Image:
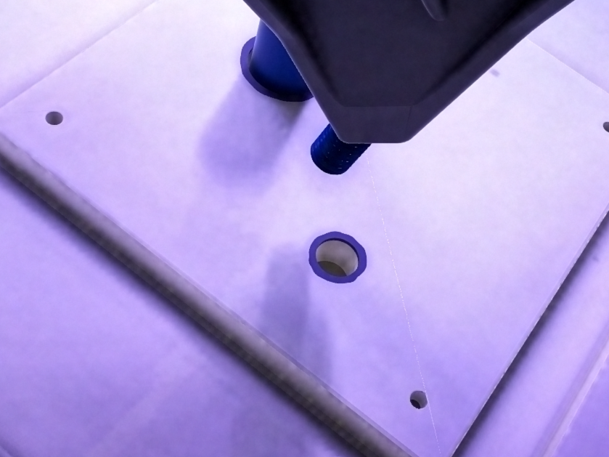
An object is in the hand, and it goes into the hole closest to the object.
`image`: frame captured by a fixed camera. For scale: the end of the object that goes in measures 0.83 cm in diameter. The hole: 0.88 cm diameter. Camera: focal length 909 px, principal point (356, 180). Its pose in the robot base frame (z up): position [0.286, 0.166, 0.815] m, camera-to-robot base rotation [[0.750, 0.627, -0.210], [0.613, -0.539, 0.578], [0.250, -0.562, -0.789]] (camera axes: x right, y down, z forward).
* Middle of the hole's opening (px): (337, 257)
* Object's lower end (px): (330, 156)
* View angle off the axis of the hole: 33°
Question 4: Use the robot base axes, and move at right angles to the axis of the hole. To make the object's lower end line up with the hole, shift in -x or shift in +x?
+x
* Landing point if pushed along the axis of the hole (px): (308, 211)
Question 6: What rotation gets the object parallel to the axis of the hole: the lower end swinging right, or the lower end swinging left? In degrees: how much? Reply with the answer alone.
13° right
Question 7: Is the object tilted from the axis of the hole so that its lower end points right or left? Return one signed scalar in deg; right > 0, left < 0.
-13
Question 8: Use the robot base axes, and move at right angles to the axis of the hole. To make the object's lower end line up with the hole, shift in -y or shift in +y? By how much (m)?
0.0038 m -y
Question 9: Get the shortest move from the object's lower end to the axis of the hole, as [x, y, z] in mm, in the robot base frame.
[11.0, -3.8, 0.0]
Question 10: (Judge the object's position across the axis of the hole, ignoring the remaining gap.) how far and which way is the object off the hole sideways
8.9 mm left
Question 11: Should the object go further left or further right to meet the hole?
right
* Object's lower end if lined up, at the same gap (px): (361, 205)
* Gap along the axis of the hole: 0.0189 m
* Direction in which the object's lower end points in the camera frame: [-0.45, 0.47, 0.76]
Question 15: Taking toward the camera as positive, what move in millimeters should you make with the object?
7.5 mm
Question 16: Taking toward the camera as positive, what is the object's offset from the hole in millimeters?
-7.5 mm
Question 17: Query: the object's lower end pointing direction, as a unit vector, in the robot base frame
[-0.20, -0.09, -0.98]
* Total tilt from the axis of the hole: 13°
